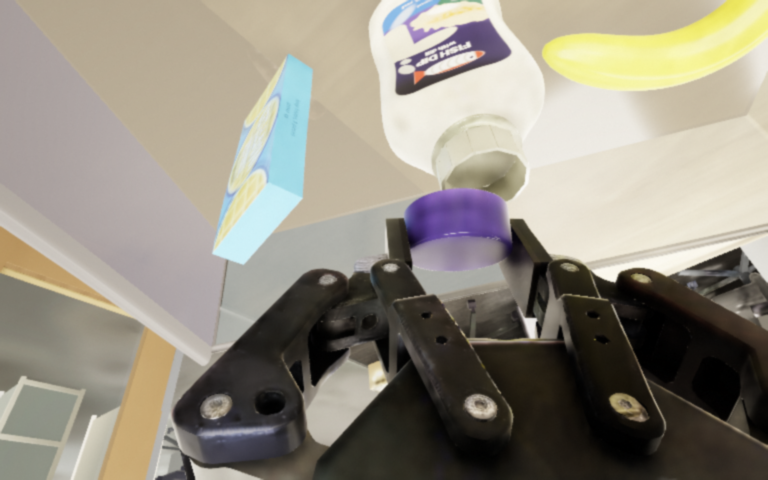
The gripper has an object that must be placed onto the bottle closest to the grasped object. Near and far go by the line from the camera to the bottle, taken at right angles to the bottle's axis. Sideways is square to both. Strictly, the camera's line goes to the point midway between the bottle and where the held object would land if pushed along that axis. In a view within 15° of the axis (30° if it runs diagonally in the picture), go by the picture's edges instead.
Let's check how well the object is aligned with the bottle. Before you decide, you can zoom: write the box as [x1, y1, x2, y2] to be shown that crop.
[310, 10, 610, 310]
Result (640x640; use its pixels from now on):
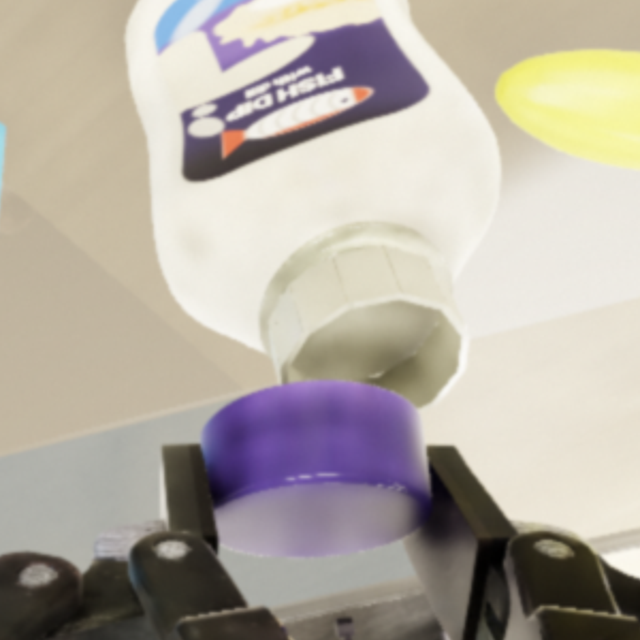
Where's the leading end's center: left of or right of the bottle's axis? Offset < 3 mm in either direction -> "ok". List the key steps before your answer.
Leading end at [307, 433], bottle at [374, 370]
Gap along the axis ≈ 12.9 mm
Pushed straight on, it lands at [294, 384]
Its miss has a component of 80.2 px left
Scale that way ≈ 5.35 px/mm
Offset = 80.2 / 5.35 = 15.0 mm
=> left
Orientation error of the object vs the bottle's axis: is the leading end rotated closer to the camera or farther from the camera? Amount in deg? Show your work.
Leading end at [307, 433]
10 mm back along its center line: [311, 484]
If it were straight, that would be at [317, 475]
The difference has a component of 9.2 px farther from the camera
At about 3.5 px/mm, that's 9.2 / 3.5 = 2.6 mm
Its tail end leans asin(2.6 / 10) = 15° that way, so its leading end points closer to the camera
=> closer, 15°
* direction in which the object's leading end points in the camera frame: [-0.01, -0.93, 0.37]
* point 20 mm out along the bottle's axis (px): [400, 448]
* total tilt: 18°
